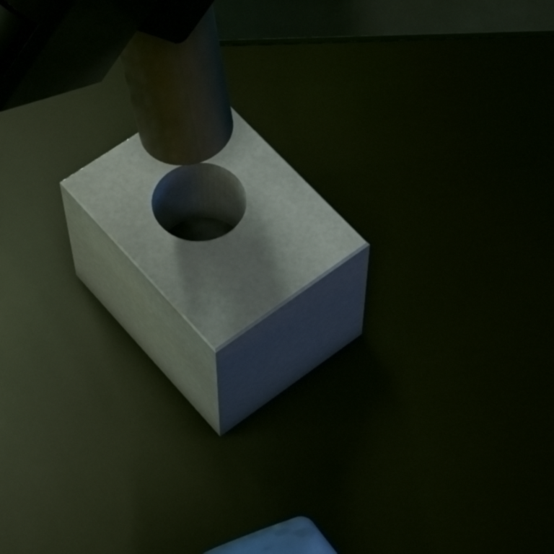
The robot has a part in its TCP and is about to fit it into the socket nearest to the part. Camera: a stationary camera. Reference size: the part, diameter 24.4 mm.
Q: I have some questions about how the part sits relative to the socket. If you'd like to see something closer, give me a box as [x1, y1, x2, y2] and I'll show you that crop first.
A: [40, 0, 330, 290]
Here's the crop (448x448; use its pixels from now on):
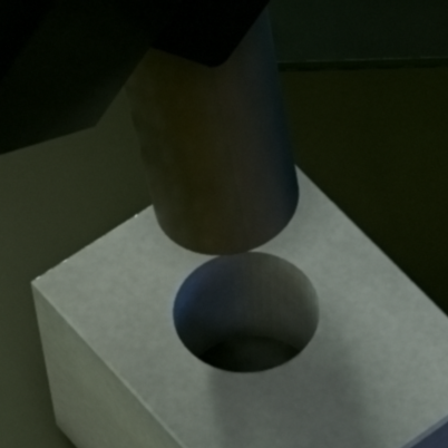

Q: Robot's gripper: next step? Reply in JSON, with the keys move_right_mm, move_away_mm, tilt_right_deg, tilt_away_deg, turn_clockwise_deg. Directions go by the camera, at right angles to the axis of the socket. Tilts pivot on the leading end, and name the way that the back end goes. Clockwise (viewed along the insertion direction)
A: {"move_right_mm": 2.1, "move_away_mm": -2.0, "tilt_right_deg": 5, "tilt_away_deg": -4, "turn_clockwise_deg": 0}

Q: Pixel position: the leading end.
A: (226, 199)

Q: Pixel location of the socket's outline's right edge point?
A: (319, 306)

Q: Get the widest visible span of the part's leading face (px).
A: 146 px

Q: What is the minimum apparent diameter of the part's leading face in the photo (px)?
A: 110 px

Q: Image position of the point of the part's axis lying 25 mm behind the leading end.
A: (205, 98)

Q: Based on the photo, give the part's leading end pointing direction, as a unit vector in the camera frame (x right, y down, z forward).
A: [0.09, 0.58, 0.81]

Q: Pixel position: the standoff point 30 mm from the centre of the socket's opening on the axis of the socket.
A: (240, 209)

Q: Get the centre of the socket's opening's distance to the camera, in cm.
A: 47.1 cm

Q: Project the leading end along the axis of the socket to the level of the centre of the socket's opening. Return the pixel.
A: (233, 302)

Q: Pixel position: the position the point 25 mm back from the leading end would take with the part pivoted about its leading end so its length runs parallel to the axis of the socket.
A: (220, 105)
